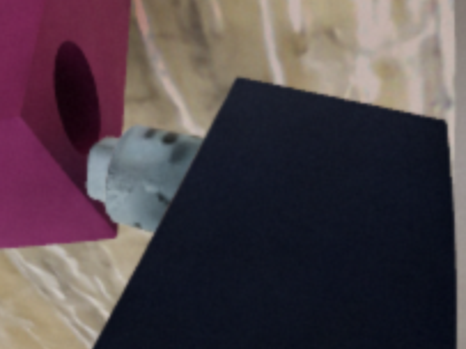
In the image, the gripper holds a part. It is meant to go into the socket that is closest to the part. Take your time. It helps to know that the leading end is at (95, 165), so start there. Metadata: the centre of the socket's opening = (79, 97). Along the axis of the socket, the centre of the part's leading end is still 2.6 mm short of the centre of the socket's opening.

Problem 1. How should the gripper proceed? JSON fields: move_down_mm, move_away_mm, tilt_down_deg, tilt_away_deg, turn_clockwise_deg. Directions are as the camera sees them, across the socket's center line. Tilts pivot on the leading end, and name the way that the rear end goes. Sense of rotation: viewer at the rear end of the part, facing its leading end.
{"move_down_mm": -10.0, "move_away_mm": 4.7, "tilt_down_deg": -20, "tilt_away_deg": 5, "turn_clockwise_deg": 0}
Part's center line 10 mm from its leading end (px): (163, 182)
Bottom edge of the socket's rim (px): (88, 155)
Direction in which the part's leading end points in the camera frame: [-0.96, -0.18, 0.23]
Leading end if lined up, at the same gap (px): (94, 94)
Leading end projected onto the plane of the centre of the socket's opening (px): (79, 168)
